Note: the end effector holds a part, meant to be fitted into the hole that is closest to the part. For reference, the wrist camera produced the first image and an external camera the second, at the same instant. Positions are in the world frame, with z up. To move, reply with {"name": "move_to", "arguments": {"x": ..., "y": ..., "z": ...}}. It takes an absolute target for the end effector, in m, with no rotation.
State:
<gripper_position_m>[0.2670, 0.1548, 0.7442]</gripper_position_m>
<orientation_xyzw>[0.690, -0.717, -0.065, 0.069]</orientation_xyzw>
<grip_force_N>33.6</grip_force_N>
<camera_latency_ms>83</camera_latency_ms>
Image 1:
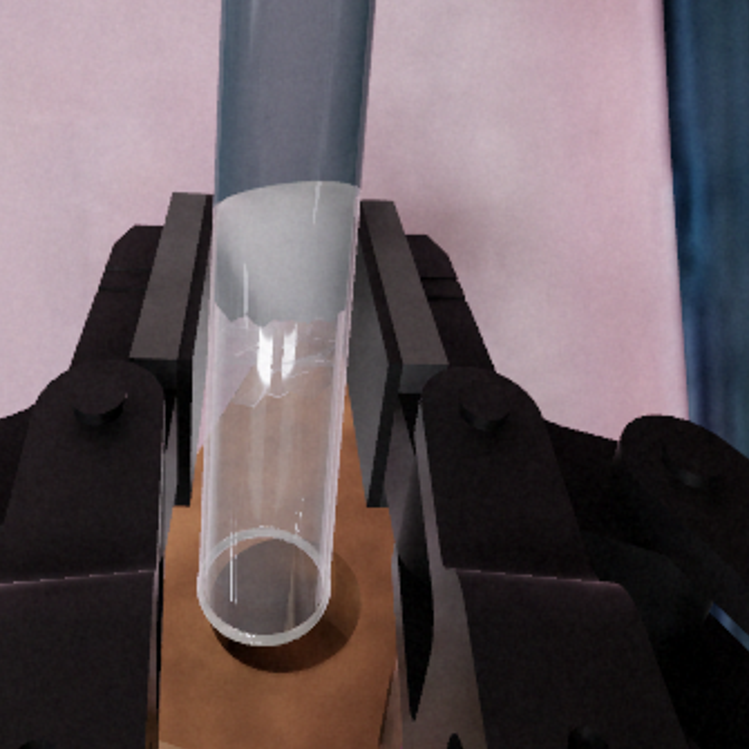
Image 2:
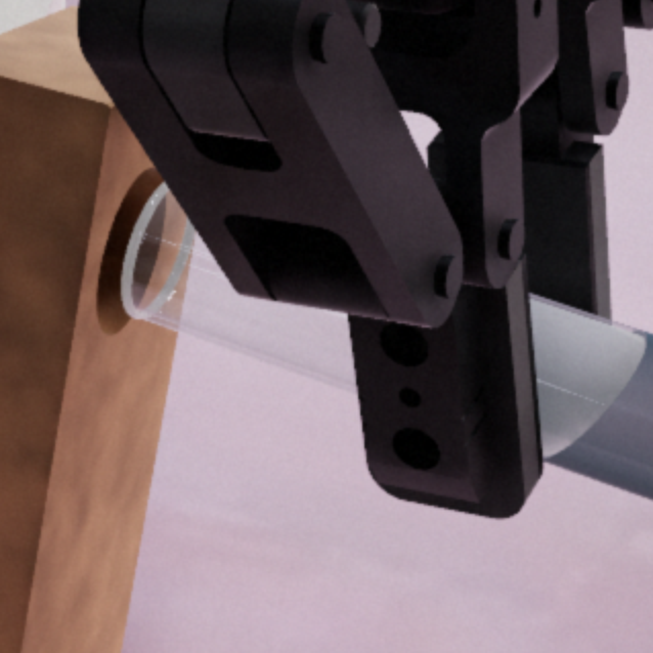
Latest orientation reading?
[0.690, -0.717, -0.065, 0.069]
